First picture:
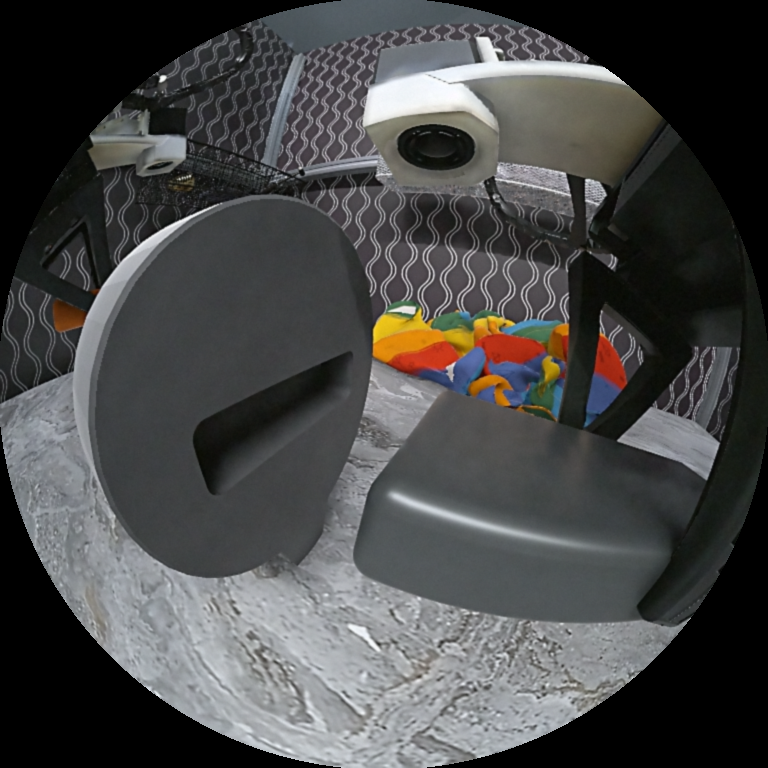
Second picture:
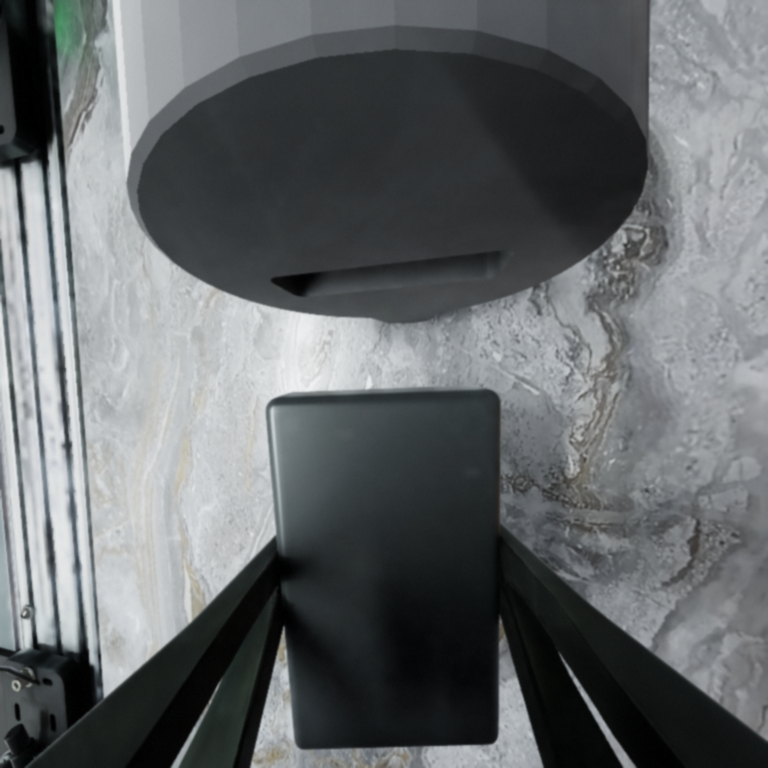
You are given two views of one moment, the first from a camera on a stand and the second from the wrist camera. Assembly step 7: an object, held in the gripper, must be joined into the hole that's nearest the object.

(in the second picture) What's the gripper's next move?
Tilt the object's rear end 3 degrees towards the camera, pivoting on its leading end. Turn it 10 degrees counterclockwise, as seen from its rear end. Move the object 2.2 mm right. Then push it straight in.
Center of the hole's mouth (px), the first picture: (297, 406)
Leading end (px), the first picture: (412, 444)
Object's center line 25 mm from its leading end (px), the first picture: (512, 475)
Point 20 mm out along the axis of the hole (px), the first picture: (359, 426)
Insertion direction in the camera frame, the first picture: [-0.93, -0.22, 0.29]
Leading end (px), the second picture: (382, 390)
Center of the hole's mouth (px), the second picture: (385, 278)
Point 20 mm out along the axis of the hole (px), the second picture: (387, 343)
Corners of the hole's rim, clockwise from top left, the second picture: (264, 278), (517, 248), (497, 278), (298, 297)
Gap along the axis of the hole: 34.7 mm
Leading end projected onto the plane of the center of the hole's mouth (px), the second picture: (378, 278)
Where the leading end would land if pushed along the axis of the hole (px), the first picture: (293, 407)
